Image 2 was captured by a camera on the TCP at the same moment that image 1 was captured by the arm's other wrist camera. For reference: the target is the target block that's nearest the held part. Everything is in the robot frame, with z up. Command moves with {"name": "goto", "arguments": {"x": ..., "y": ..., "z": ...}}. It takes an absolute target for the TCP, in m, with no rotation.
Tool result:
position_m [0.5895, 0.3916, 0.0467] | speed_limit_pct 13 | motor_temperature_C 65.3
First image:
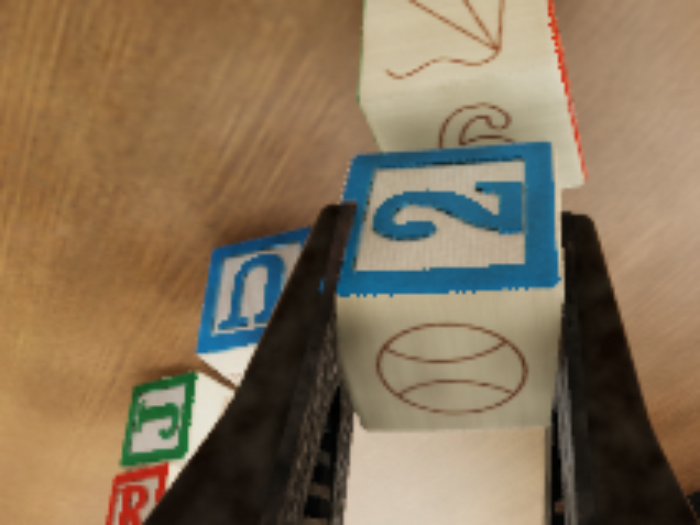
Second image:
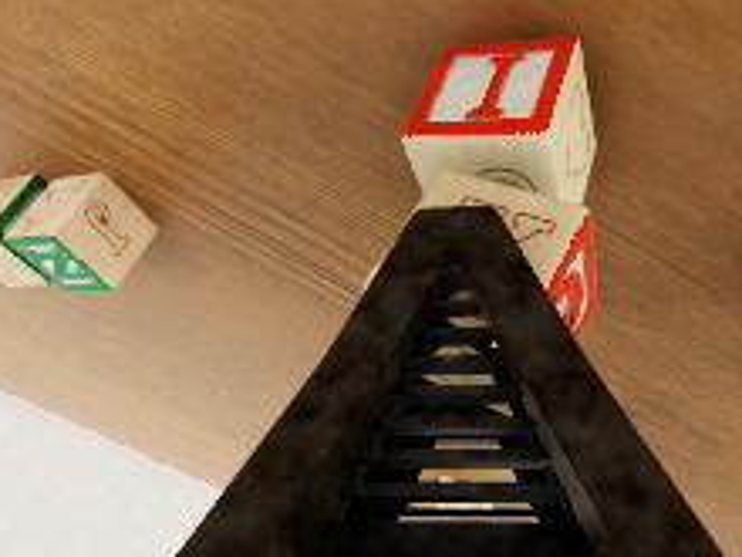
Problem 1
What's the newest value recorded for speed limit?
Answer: 13%

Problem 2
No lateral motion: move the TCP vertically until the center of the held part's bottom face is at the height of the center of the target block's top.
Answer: {"name": "goto", "arguments": {"x": 0.5895, "y": 0.3916, "z": 0.0399}}

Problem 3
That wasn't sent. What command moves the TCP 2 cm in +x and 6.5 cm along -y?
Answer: {"name": "goto", "arguments": {"x": 0.6095, "y": 0.3266, "z": 0.0467}}
